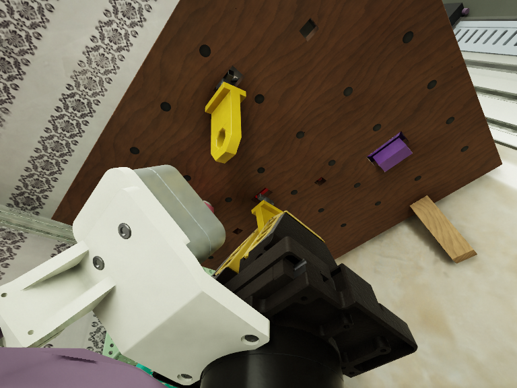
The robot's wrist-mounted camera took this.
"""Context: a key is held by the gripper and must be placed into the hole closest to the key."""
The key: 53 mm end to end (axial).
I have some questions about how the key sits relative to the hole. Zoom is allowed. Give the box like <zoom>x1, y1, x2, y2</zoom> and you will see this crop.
<zoom>210, 150, 310, 250</zoom>
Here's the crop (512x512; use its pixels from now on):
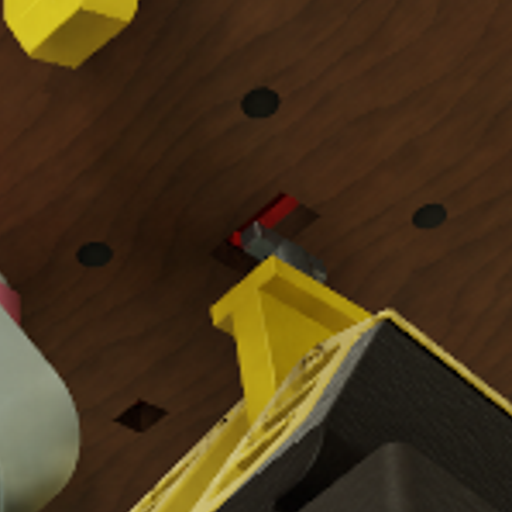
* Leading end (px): (282, 248)
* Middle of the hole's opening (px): (263, 234)
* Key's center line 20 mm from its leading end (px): (301, 337)
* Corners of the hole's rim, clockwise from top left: (207, 255), (282, 191), (320, 214), (245, 276)
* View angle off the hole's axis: 46°
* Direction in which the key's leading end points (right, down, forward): [-0.12, -0.67, 0.74]
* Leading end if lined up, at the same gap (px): (267, 252)
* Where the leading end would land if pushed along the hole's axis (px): (278, 231)
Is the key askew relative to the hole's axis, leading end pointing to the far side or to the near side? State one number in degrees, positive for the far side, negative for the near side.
3
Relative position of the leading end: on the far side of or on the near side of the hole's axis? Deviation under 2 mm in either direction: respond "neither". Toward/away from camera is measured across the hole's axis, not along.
neither
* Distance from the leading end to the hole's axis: 2.6 mm
